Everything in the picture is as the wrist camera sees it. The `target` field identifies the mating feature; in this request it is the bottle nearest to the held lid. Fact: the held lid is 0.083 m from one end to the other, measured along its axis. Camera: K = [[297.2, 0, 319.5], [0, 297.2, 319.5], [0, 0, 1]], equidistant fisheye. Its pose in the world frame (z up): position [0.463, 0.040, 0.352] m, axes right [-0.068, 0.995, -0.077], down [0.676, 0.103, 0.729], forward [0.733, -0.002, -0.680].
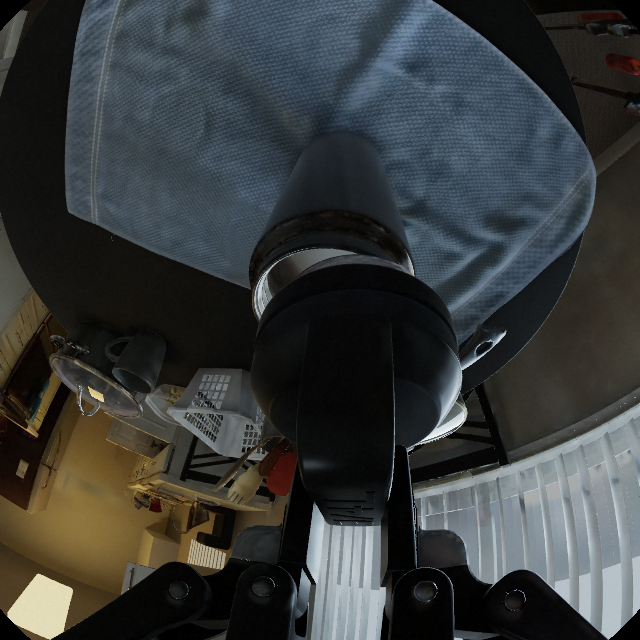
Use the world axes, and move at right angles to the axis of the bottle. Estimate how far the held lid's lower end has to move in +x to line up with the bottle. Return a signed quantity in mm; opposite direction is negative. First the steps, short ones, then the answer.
Move right ≈ -12.3 mm, along [-0.10, 1.00, 0.00]
Move away from the camera ≈ 1.0 mm, along [1.00, 0.10, 0.00]
x: -12.3 × -0.1 + 1.0 × 1.0 = 2.2 mm
Answer: 2.2
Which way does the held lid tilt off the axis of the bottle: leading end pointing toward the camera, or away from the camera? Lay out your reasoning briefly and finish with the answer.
Leading end at (355, 322)
50 mm back along its center line: (354, 419)
If it were straight, that would be at (354, 427)
The difference has a component of 7.7 px toward the camera
At about 1.16 px/mm, that's 7.7 / 1.16 = 6.6 mm
Its tail end leans asin(6.6 / 50) = 8° that way, so its leading end points away from the camera
Answer: Away
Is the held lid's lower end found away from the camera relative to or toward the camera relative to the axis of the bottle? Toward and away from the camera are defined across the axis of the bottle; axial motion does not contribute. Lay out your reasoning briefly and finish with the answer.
Leading end at (355, 322), bottle at (329, 313)
Gap along the axis ≈ 6.0 mm
Pushed straight in, it lands at (355, 312)
Its miss has a component of 1.5 px toward the camera
Scale that way ≈ 1.52 px/mm
Offset = 1.5 / 1.52 = 1.0 mm
Answer: Toward
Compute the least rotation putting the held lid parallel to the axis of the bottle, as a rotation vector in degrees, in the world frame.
[-1, 8, 0]
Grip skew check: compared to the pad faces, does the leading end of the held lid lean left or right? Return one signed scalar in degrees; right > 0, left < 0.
1
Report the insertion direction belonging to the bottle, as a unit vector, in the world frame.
[0.00, 0.00, -1.00]
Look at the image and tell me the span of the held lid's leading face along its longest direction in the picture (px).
150
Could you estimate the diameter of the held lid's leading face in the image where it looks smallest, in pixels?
117
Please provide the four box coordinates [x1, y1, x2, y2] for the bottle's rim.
[254, 249, 404, 357]
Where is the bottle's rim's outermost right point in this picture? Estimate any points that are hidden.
(404, 315)
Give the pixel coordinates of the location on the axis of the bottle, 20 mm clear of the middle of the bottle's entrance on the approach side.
(326, 347)
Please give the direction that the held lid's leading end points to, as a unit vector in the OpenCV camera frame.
[0.09, -0.63, 0.77]
